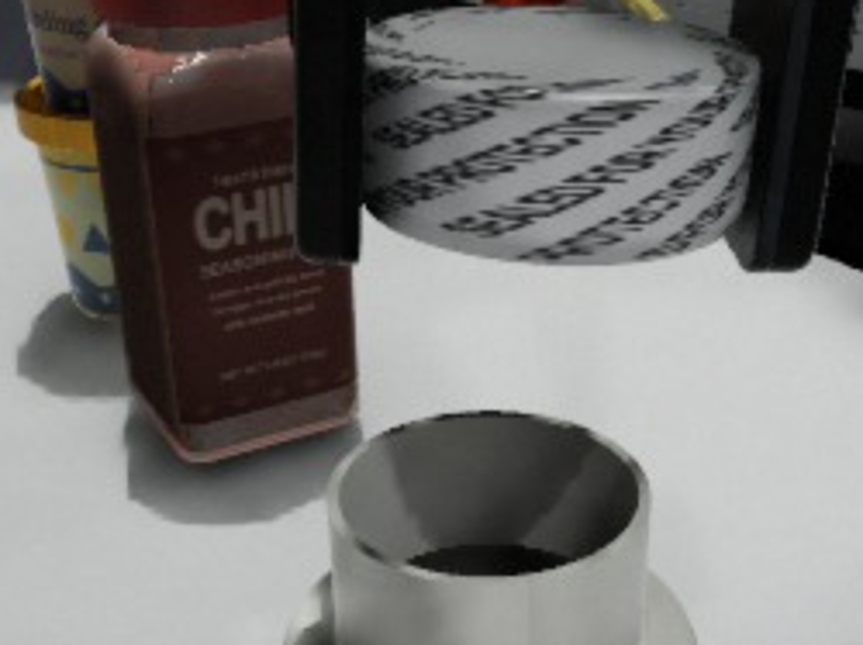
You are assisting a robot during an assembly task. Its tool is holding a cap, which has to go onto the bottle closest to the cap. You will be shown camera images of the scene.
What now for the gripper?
Swing the cap's top 3.3° to the left and 3.3° toward the viewer, pivoting on its bottom. Shift the cap 6 mm to the left and 14 mm toward the viewer. Then guide it straight on.
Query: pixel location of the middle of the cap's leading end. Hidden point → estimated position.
(547, 202)
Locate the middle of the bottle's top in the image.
(488, 489)
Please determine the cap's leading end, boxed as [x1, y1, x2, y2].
[357, 148, 738, 269]
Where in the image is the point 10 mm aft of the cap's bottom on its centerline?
(554, 105)
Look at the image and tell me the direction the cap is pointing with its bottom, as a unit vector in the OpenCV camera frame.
[-0.04, 0.89, 0.44]
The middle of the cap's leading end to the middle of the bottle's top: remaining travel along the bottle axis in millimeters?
26 mm
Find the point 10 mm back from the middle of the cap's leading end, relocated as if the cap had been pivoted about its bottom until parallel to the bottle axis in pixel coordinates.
(548, 107)
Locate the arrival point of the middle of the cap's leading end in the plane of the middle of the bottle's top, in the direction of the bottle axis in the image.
(544, 422)
